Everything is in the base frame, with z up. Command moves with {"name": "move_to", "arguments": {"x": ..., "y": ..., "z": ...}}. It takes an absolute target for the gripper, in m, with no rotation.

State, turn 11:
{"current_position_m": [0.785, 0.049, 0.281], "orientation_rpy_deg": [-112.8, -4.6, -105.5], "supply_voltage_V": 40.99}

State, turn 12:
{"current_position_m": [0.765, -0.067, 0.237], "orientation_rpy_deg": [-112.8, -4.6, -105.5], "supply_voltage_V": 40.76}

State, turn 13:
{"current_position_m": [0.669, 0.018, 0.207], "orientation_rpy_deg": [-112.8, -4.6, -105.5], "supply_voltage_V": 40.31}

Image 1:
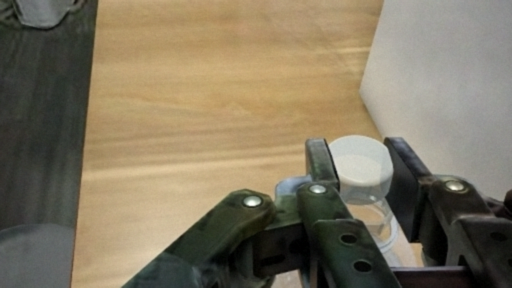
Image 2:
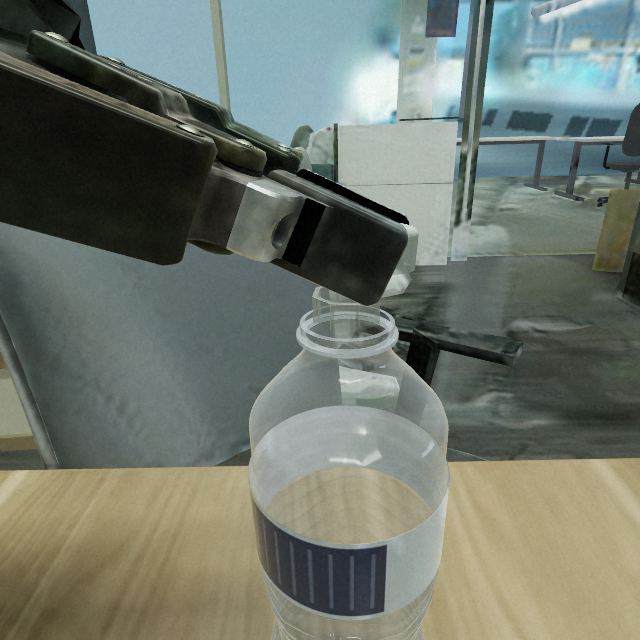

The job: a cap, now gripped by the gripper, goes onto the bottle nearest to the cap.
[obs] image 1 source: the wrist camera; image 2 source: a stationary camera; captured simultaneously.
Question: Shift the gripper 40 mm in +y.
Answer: {"name": "move_to", "arguments": {"x": 0.669, "y": 0.058, "z": 0.207}}

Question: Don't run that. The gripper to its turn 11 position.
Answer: {"name": "move_to", "arguments": {"x": 0.785, "y": 0.049, "z": 0.281}}

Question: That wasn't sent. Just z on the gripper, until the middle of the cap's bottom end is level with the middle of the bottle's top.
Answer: {"name": "move_to", "arguments": {"x": 0.669, "y": 0.018, "z": 0.200}}

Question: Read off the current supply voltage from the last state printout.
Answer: 40.31 V
